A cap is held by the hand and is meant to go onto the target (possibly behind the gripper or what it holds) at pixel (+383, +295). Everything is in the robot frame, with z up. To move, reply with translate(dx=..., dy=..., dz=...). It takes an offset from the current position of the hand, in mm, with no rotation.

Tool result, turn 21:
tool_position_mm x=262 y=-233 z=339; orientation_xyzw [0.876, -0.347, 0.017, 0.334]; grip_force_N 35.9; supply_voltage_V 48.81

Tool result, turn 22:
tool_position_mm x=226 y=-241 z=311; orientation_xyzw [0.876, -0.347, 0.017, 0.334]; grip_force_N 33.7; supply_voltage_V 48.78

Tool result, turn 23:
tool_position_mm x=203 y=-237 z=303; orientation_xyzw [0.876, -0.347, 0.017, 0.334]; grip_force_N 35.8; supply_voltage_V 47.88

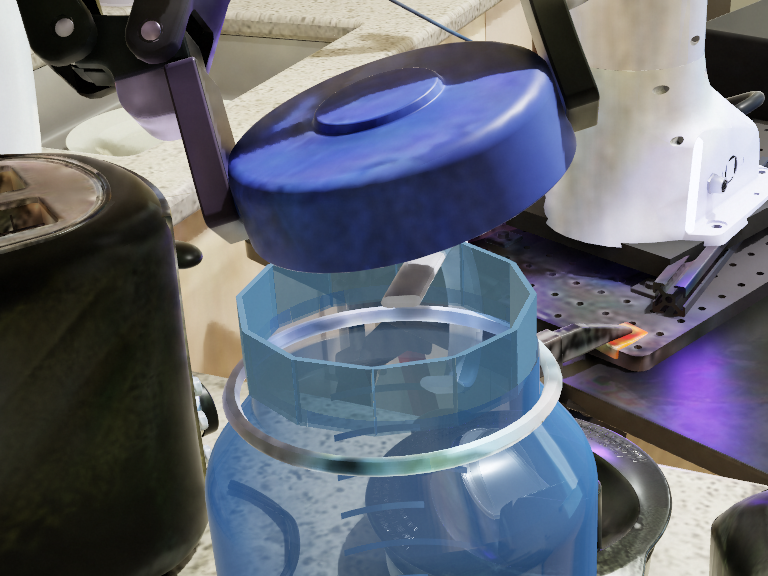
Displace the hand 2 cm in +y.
translate(dx=0, dy=20, dz=0)
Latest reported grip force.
35.8 N
